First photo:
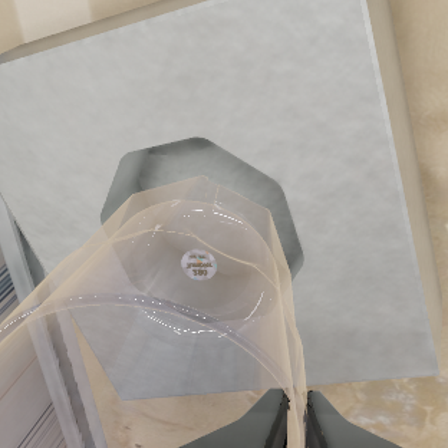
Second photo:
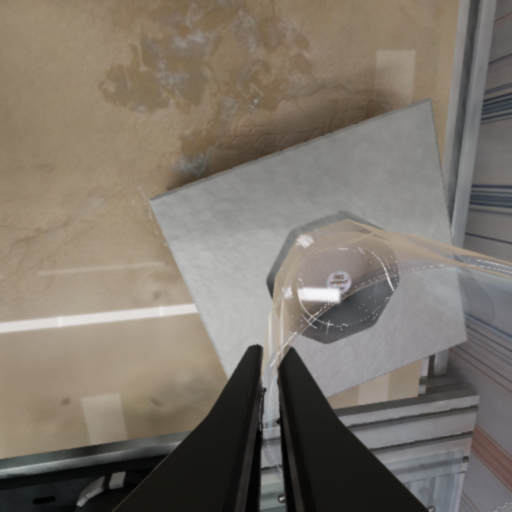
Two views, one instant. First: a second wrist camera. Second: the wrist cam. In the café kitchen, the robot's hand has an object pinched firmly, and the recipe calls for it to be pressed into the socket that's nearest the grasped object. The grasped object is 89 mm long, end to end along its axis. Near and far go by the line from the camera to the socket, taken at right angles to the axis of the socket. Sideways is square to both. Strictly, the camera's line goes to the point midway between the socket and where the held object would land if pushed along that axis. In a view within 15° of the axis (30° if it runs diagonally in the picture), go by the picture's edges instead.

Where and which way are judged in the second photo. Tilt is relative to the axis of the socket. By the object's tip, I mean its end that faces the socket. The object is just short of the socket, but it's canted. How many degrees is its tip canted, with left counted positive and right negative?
-9°

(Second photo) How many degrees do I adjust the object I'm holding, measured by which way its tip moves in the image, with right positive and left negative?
-9°

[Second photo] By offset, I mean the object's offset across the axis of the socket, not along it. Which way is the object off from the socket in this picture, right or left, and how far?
Left, 2.5 mm

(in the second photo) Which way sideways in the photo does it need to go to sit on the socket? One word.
right

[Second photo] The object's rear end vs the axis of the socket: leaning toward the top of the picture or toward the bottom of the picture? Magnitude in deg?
3° down

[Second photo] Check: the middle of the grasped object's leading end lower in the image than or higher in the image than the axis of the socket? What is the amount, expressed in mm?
3.4 mm higher

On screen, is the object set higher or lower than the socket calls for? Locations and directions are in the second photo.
higher
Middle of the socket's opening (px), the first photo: (200, 240)
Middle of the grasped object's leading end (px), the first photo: (200, 260)
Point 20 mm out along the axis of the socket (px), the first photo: (181, 268)
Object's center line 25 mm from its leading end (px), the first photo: (187, 298)
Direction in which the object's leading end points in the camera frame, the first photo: [0.04, -0.59, 0.80]
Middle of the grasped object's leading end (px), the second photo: (337, 280)
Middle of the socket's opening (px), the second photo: (335, 280)
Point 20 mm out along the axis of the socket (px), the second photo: (351, 294)
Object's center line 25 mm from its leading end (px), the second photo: (351, 301)
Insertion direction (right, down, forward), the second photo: [-0.15, -0.25, 0.96]
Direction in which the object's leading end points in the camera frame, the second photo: [0.01, -0.30, 0.95]
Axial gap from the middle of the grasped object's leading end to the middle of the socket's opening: 8.2 mm
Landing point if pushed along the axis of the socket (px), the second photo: (331, 275)
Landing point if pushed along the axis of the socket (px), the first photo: (207, 249)

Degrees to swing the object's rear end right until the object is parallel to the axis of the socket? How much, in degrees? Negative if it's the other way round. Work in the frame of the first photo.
-7

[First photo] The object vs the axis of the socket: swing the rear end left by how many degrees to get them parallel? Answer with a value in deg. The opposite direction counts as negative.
7
